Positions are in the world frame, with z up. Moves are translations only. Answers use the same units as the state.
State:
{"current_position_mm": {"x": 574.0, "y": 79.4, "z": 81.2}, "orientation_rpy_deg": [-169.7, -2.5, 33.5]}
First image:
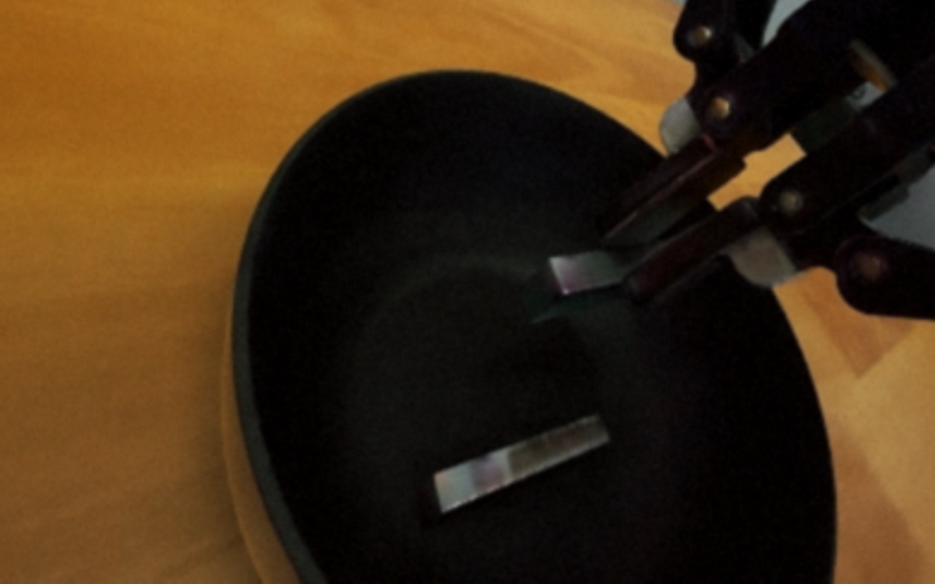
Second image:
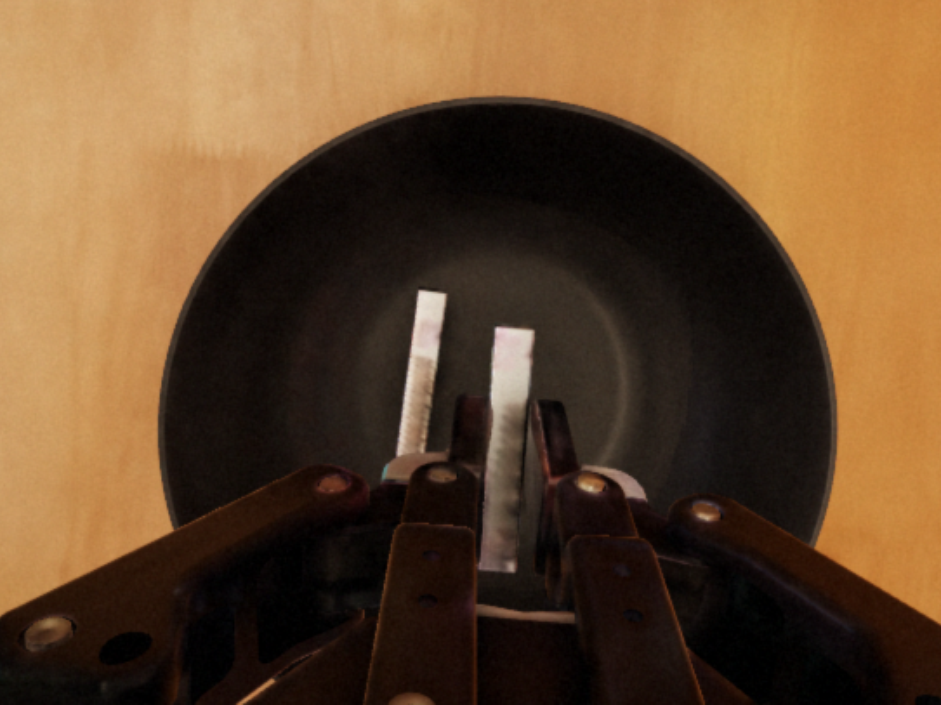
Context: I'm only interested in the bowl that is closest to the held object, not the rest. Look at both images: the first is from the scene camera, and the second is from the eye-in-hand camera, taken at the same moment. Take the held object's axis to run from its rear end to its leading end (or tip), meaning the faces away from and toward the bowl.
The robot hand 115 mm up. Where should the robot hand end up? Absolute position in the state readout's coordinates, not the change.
{"x": 574.0, "y": 79.4, "z": 196.2}

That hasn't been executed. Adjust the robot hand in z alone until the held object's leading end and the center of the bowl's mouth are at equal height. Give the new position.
{"x": 574.0, "y": 79.4, "z": 78.7}

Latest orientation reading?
[-169.7, -2.5, 33.5]
